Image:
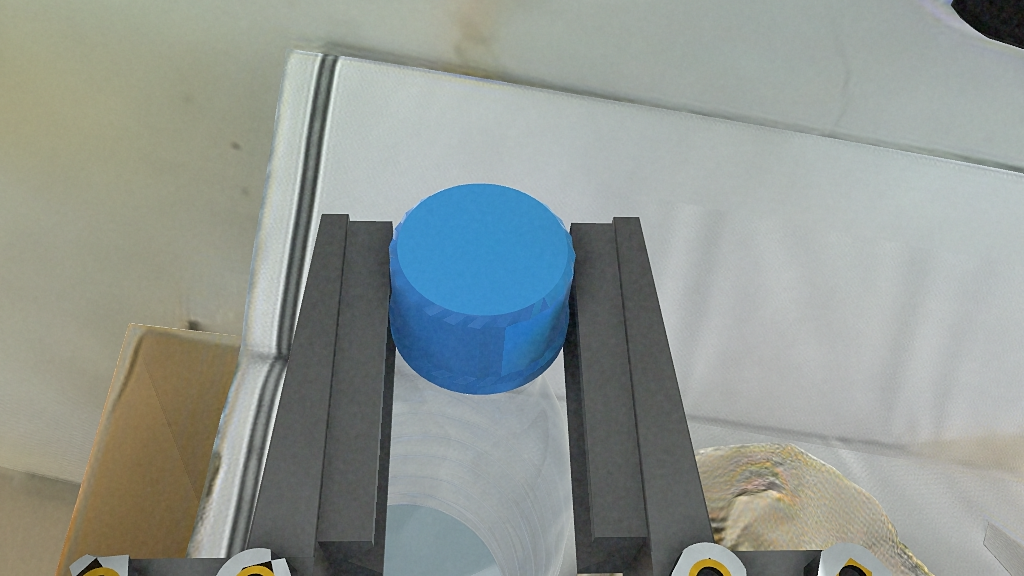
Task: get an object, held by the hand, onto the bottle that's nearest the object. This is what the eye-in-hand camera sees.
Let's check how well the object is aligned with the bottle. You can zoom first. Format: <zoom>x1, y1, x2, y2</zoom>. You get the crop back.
<zoom>280, 190, 550, 460</zoom>
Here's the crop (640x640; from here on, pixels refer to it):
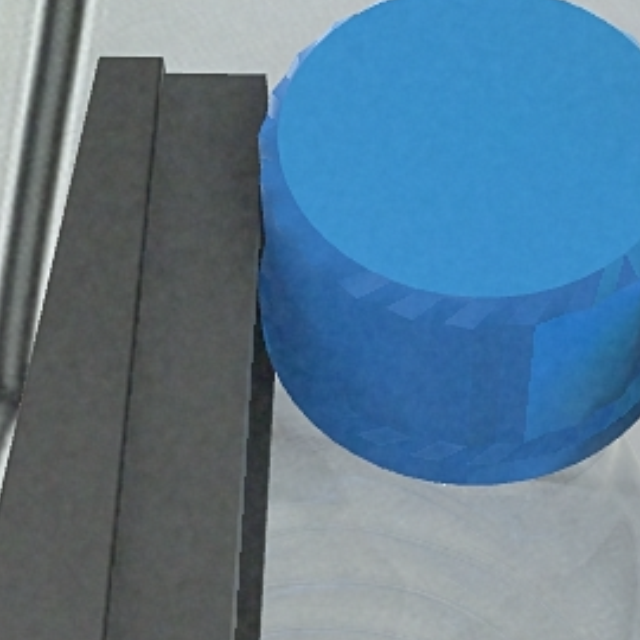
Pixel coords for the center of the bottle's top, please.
(484, 350)
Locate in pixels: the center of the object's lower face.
(472, 301)
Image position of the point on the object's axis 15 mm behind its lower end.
(478, 183)
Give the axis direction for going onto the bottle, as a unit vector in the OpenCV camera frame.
[-0.18, 0.58, 0.80]
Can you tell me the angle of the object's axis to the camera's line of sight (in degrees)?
34°
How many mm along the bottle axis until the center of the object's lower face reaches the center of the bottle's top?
9 mm
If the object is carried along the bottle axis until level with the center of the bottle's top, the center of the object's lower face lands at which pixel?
(455, 363)
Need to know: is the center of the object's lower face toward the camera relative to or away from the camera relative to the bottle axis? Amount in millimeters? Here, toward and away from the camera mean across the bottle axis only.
Toward, 2 mm
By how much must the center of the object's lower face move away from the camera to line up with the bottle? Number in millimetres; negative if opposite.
2
